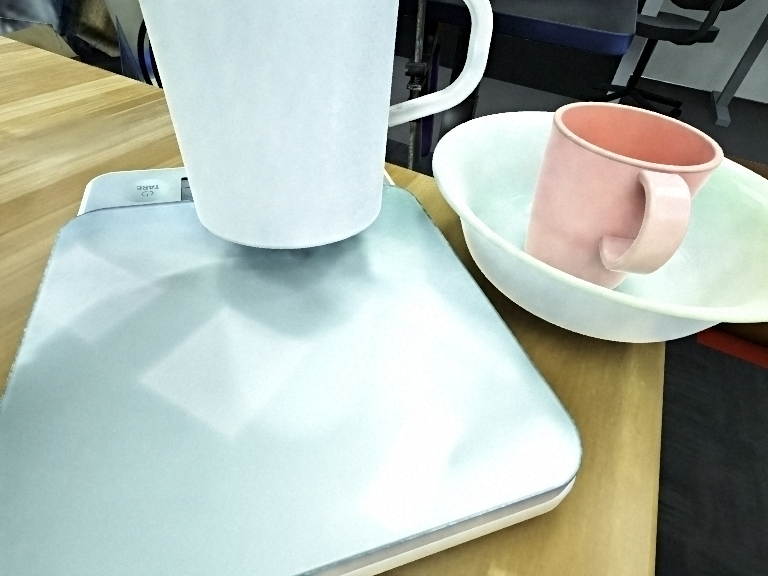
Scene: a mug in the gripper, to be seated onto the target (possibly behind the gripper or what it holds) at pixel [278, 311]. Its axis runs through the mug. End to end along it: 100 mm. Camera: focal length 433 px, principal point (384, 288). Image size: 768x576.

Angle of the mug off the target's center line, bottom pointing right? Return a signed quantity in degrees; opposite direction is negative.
0.8
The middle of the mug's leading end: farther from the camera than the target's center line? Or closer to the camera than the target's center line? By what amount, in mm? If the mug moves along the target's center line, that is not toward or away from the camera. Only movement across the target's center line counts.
37.9 mm farther
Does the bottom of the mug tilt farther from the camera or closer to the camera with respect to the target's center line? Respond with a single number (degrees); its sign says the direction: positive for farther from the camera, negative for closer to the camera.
-7.9
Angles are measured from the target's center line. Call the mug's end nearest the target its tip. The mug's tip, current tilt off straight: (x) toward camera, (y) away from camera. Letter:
x
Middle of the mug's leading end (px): (292, 207)
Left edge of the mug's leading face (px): (199, 212)
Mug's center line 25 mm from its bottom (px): (286, 139)
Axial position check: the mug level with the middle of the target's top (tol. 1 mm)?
No
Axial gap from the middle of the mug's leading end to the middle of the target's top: 15.7 mm
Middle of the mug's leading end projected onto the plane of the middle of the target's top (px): (294, 241)
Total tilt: 7.9°
